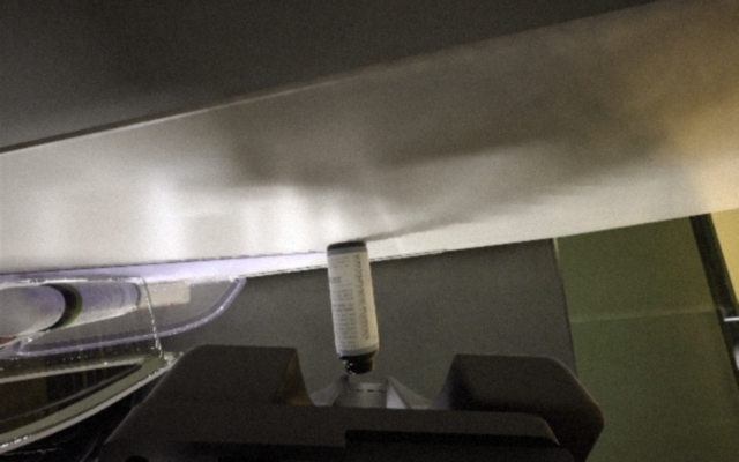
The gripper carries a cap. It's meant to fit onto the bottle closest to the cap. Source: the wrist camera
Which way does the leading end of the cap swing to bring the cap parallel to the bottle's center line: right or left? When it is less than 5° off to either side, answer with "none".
left
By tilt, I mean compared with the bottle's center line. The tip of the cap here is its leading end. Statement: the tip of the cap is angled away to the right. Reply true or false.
true
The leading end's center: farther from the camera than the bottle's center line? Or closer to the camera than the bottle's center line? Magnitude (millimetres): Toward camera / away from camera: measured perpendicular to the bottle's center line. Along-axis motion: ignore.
closer, 2.1 mm
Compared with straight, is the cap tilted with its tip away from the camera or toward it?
It's tilted with its tip away from the camera.
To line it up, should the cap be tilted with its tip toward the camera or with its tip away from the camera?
Tilt it 23° with its tip toward the camera.
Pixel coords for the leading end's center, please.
(367, 383)
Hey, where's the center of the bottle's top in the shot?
(360, 368)
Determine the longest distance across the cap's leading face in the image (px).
39 px
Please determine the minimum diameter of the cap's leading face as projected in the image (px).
1 px
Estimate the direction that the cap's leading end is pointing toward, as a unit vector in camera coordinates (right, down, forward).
[0.04, -0.86, 0.51]
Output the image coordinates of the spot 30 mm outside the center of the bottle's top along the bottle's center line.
(366, 426)
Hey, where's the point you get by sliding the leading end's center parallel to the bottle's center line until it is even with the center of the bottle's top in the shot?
(365, 369)
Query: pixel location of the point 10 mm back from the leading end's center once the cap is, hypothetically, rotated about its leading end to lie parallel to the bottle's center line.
(369, 403)
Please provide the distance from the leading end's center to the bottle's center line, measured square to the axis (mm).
3.7 mm
